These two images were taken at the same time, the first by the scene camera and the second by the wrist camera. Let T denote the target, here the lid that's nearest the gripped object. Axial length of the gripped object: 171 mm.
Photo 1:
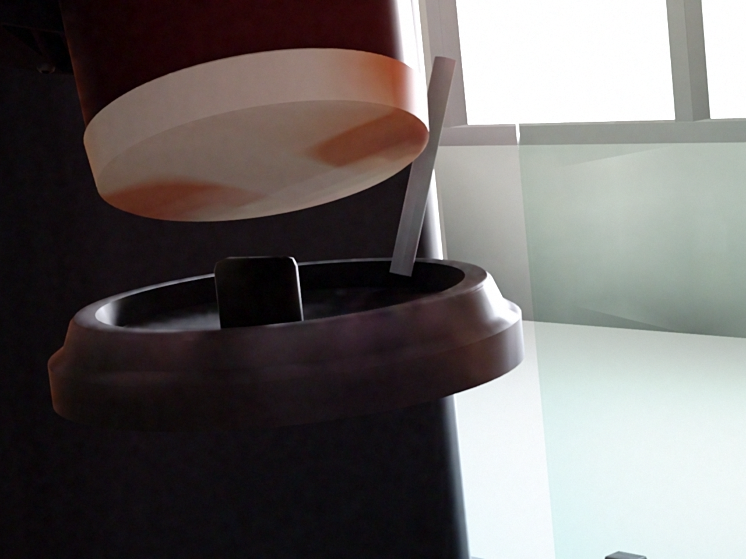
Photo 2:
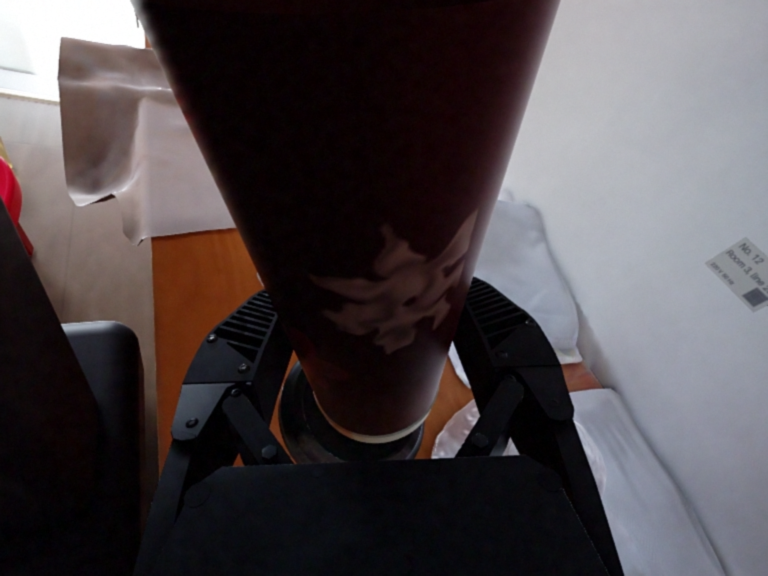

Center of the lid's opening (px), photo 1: (280, 292)
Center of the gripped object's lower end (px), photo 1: (265, 168)
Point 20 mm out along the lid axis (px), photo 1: (269, 189)
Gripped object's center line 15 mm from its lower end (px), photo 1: (252, 95)
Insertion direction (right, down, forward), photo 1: [0.10, 0.98, 0.15]
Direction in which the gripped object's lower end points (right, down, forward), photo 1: [0.17, 0.95, -0.25]
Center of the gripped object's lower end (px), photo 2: (376, 384)
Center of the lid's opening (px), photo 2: (361, 400)
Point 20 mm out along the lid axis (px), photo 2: (374, 386)
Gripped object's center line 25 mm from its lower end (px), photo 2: (374, 358)
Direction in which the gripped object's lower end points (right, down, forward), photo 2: [0.02, 0.69, 0.73]
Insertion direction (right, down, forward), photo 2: [-0.38, 0.59, 0.71]
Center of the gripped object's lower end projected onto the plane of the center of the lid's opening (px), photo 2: (361, 400)
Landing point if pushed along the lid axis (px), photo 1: (278, 292)
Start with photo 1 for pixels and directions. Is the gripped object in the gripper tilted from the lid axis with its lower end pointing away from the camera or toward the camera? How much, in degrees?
23° toward
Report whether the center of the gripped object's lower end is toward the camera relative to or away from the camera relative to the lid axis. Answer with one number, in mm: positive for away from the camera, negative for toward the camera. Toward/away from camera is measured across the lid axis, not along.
0
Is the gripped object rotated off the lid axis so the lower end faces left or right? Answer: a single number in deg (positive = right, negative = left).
3
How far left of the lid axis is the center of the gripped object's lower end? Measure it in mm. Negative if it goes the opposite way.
0
